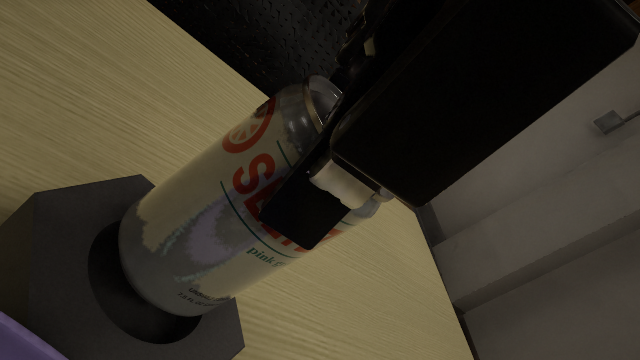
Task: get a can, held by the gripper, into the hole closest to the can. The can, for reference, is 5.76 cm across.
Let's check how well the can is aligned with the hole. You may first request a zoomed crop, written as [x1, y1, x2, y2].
[0, 80, 280, 360]
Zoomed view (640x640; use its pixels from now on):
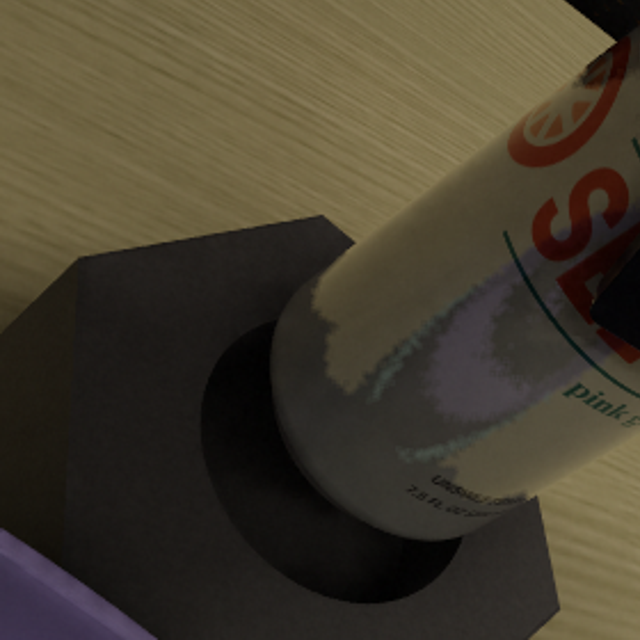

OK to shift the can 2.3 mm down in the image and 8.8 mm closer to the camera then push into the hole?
Yes. It's already straight, so go ahead.
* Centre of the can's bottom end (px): (375, 417)
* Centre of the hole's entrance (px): (348, 451)
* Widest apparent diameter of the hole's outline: 311 px
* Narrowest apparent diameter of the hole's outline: 238 px
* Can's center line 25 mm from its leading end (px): (463, 358)
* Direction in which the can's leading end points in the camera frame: [-0.78, 0.51, 0.37]
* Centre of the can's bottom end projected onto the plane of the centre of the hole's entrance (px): (369, 422)
